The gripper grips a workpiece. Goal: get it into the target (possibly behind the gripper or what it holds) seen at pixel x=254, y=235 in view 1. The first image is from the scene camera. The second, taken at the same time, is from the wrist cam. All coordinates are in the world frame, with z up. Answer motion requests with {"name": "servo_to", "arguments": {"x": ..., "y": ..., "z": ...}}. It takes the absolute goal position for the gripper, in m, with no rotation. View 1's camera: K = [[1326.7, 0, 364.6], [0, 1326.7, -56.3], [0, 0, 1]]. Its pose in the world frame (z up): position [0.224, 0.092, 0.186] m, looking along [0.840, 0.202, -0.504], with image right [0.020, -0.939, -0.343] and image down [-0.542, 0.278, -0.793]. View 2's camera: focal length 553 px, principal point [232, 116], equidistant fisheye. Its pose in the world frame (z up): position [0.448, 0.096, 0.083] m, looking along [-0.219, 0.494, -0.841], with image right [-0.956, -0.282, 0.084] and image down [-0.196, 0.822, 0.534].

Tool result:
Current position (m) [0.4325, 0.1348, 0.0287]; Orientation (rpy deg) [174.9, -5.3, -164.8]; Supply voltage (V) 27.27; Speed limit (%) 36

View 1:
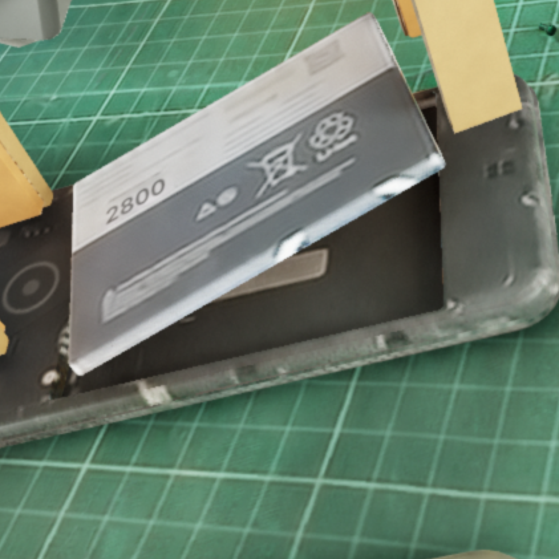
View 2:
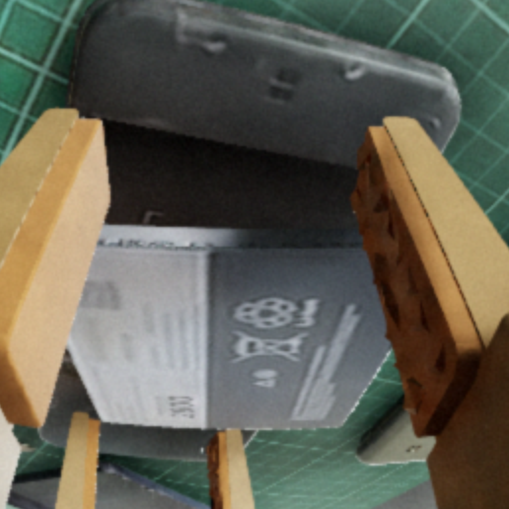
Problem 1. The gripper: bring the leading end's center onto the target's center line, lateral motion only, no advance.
{"name": "servo_to", "arguments": {"x": 0.4348, "y": 0.1397, "z": 0.0287}}
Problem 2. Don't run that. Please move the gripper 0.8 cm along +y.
{"name": "servo_to", "arguments": {"x": 0.4325, "y": 0.1428, "z": 0.0287}}
